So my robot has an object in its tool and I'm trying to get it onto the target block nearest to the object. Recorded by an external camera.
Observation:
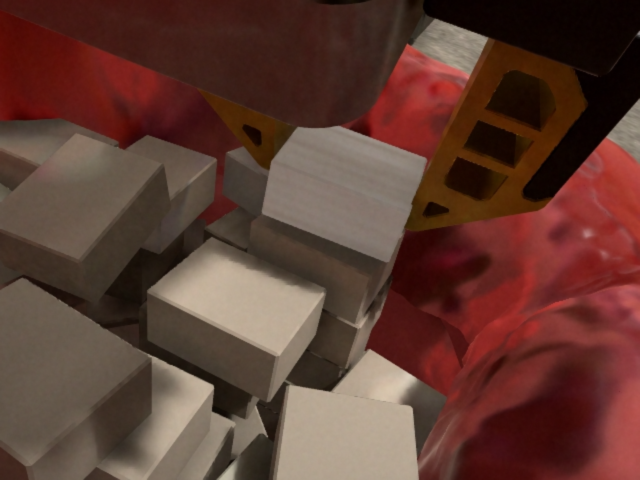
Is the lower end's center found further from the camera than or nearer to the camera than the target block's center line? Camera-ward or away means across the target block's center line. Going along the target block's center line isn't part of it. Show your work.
Lower end at (338, 210), target block at (331, 224)
Gap along the axis ≈ 2.5 mm
Pushed straight on, it lands at (336, 217)
Its miss has a component of 7.7 px further from the camera
Scale that way ≈ 2.0 px/mm
Offset = 7.7 / 2.0 = 3.8 mm
Final answer: Further
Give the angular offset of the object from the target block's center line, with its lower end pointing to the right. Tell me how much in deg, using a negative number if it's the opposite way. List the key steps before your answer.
Lower end at (338, 210)
10 mm back along its center line: (347, 182)
If it were straight, that would be at (345, 179)
The difference has a component of 1.9 px to the right
At about 3.77 px/mm, that's 1.9 / 3.77 = 0.5 mm
Its top leans asin(0.5 / 10) = 3° that way, so its lower end points to the left
Final answer: -3
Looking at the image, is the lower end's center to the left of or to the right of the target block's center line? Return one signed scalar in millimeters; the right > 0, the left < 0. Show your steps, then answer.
Lower end at (338, 210), target block at (331, 224)
Gap along the axis ≈ 2.5 mm
Pushed straight on, it lands at (336, 217)
Its miss has a component of 3.2 px to the right
Scale that way ≈ 3.62 px/mm
Offset = 3.2 / 3.62 = 0.9 mm
Final answer: 0.9
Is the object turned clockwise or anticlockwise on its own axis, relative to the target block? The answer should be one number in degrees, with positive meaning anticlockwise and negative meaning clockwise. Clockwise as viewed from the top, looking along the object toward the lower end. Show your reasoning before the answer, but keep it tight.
Across its lower end, its midline runs from (279, 187) to (398, 233)
Matched to the target block, that would run from (283, 182) to (395, 239)
So it's rolled about 10° anticlockwise
Final answer: 10
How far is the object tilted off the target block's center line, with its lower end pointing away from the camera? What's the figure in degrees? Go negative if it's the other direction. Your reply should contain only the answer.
6
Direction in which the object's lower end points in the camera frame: [-0.22, 0.72, 0.66]
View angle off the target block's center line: 56°
